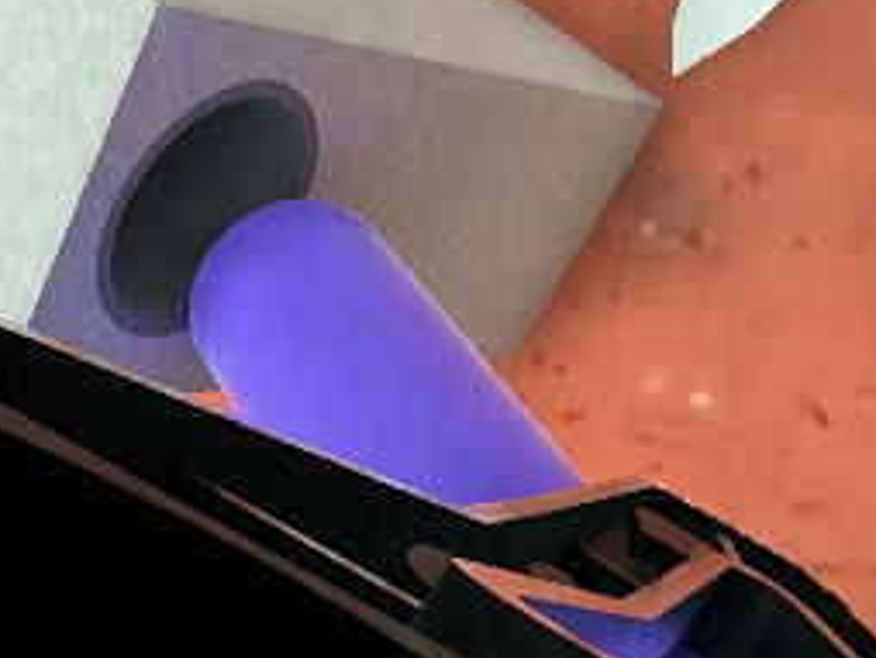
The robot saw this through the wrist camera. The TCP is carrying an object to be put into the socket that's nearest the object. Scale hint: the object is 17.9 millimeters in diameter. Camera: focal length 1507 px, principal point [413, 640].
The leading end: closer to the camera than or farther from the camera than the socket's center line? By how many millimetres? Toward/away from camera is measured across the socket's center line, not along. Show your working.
Leading end at [285, 291], socket at [212, 214]
Gap along the axis ≈ 3.3 mm
Pushed straight in, it lands at [258, 268]
Its miss has a component of 70.4 px farther from the camera
Scale that way ≈ 6.6 px/mm
Offset = 70.4 / 6.6 = 10.7 mm
So: Farther, 10.7 mm
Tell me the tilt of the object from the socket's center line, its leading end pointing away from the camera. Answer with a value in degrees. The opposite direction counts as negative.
25
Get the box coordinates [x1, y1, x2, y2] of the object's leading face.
[184, 193, 382, 381]
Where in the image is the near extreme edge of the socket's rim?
[151, 163]
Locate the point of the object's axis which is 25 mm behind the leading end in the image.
[408, 460]
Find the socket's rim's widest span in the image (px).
260 px
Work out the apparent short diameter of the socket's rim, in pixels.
146 px
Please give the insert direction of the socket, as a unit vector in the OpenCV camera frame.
[-0.71, -0.64, 0.29]
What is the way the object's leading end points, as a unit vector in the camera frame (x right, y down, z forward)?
[-0.42, -0.65, 0.64]
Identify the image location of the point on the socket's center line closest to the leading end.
[240, 238]
